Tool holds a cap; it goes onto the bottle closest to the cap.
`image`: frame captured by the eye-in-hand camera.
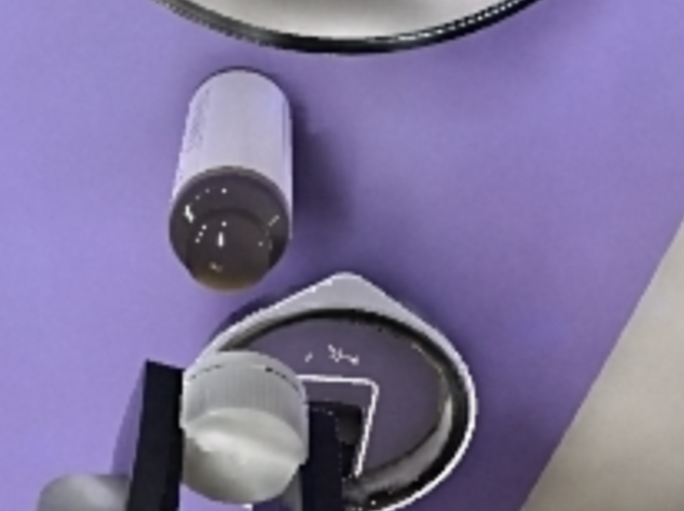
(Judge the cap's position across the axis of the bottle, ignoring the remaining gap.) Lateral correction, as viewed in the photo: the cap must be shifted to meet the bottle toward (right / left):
Left

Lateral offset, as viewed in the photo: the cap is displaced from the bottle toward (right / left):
Right

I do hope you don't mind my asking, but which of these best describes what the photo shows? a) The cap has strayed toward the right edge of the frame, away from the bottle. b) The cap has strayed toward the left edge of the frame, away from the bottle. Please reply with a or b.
a

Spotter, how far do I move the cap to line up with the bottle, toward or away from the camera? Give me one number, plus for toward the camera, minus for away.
+5 mm

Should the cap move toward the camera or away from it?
toward
